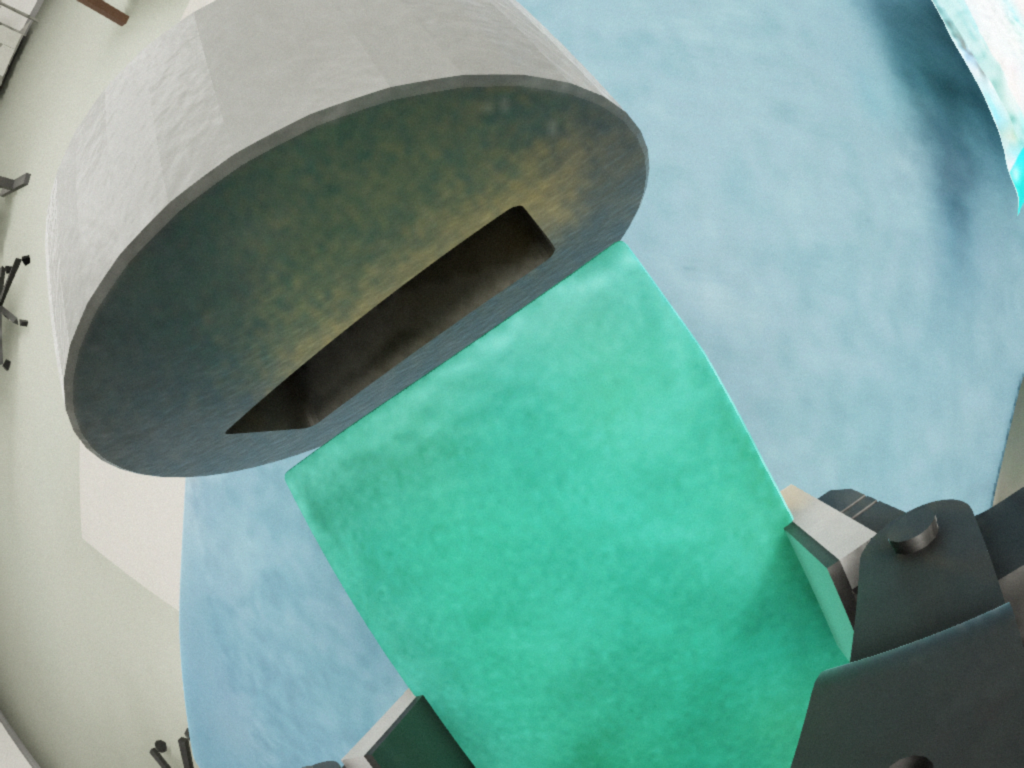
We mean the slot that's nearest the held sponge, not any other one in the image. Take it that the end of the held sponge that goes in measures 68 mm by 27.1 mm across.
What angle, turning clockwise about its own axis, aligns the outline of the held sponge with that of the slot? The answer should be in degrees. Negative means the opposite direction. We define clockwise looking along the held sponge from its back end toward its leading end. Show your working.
Across its leading end, its midline runs from [321, 461] to [627, 255]
Matched to the slot, that would run from [324, 460] to [627, 254]
So it's rolled about 1° clockwise
Final answer: -1
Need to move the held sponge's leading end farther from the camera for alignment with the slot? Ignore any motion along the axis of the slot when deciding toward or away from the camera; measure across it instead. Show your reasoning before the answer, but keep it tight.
Leading end at [458, 366], slot at [387, 340]
Gap along the axis ≈ 12.4 mm
Pushed straight in, it lands at [425, 307]
Its miss has a component of 10.6 px closer to the camera
Scale that way ≈ 2.02 px/mm
Offset = 10.6 / 2.02 = 5.2 mm
Final answer: yes
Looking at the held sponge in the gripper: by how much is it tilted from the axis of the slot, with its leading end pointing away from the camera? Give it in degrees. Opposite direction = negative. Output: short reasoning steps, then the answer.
Leading end at [458, 366]
50 mm back along its center line: [609, 619]
If it were straight, that would be at [606, 622]
The difference has a component of 1.2 px farther from the camera
At about 1.88 px/mm, that's 1.2 / 1.88 = 0.6 mm
Its back end leans asin(0.6 / 50) = 1° that way, so its leading end points closer to the camera
Final answer: -1
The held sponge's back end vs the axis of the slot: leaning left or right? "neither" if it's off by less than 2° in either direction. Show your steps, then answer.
Leading end at [458, 366]
50 mm back along its center line: [609, 619]
If it were straight, that would be at [606, 622]
The difference has a component of 4.0 px right
At about 5.97 px/mm, that's 4.0 / 5.97 = 0.7 mm
Its back end leans asin(0.7 / 50) = 1° that way, so its leading end points left
Final answer: neither
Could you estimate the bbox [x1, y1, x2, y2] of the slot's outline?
[222, 201, 559, 434]
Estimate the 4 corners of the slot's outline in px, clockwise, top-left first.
[222, 434], [520, 201], [559, 253], [311, 428]
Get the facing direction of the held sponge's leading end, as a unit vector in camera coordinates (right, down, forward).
[-0.51, -0.85, 0.16]
